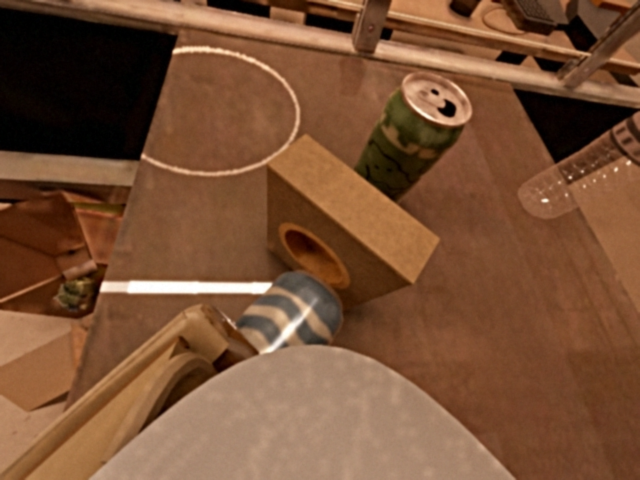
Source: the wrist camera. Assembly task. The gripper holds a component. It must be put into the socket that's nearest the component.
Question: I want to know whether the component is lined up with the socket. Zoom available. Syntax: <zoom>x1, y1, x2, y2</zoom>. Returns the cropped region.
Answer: <zoom>250, 210, 420, 380</zoom>
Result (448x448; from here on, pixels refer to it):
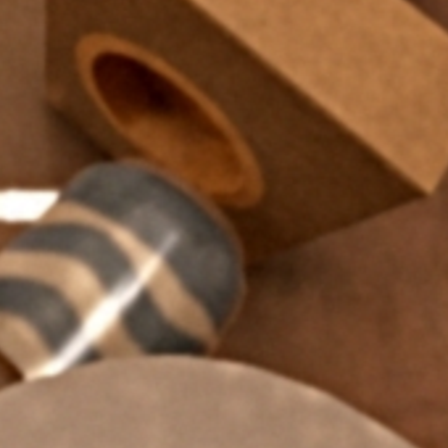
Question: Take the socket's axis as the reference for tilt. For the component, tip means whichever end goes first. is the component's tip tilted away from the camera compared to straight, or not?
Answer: yes
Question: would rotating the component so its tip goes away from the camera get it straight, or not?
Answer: no
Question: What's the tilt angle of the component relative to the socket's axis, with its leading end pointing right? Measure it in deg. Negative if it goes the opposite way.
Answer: -0.3
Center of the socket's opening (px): (163, 126)
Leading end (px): (176, 215)
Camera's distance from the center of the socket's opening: 17.1 cm
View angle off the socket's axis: 69.3°
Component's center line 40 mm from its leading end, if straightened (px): (71, 343)
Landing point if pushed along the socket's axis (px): (214, 170)
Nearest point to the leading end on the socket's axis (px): (124, 169)
